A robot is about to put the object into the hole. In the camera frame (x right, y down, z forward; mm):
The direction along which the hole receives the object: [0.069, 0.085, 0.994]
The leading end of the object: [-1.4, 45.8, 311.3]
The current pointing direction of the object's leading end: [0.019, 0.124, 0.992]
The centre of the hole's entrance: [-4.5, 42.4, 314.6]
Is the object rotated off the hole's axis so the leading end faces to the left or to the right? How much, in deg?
3° left

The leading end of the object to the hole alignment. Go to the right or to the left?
Left

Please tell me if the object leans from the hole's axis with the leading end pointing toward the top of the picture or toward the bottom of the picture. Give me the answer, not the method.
Down

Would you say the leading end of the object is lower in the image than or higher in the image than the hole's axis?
Lower
